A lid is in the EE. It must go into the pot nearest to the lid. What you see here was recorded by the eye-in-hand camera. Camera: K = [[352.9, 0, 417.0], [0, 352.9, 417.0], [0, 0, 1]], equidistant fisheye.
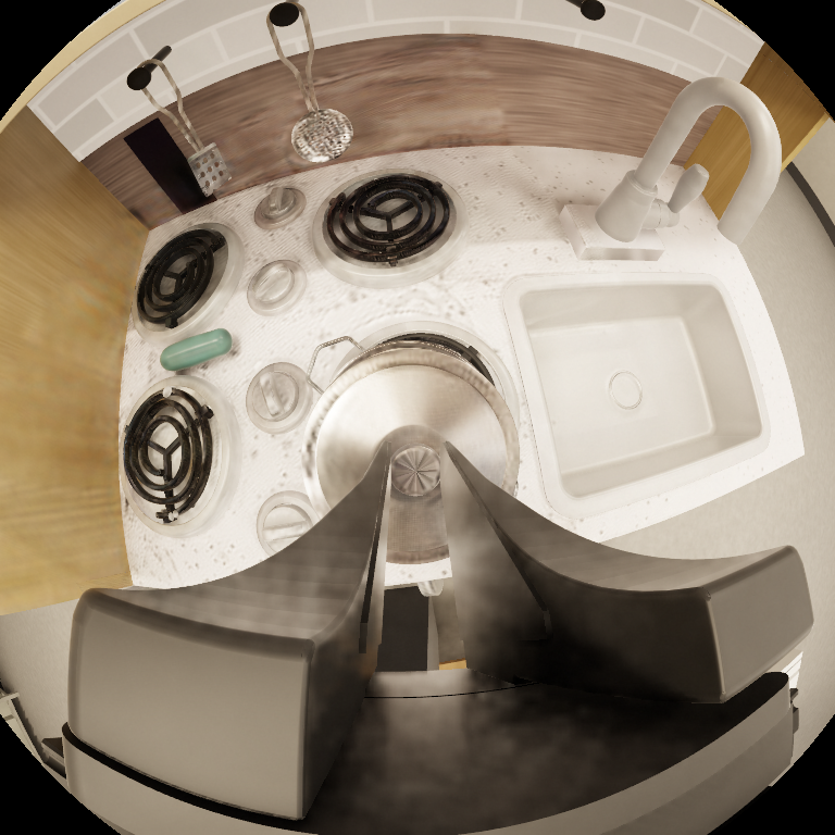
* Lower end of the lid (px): (412, 462)

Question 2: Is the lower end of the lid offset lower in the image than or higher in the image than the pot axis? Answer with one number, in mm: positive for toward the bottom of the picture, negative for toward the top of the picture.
+19

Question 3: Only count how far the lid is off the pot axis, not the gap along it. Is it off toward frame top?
No
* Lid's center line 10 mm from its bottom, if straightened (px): (411, 461)
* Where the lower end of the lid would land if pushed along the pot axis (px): (416, 466)

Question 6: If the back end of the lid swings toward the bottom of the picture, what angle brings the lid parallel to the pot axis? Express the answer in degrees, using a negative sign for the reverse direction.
-14

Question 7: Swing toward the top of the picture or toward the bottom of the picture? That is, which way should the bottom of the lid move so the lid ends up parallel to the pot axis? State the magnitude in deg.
14° down
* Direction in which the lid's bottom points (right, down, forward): [-0.08, -0.06, 0.99]
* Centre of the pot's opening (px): (406, 429)
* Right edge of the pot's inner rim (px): (498, 429)

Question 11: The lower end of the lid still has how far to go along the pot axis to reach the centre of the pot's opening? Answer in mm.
Hard to tell when looking along the axis: roughly 29 to 48 mm. A side view would help.

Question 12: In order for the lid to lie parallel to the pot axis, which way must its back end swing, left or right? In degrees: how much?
7° left

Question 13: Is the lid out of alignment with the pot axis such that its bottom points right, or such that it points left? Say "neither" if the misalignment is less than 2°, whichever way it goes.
Left
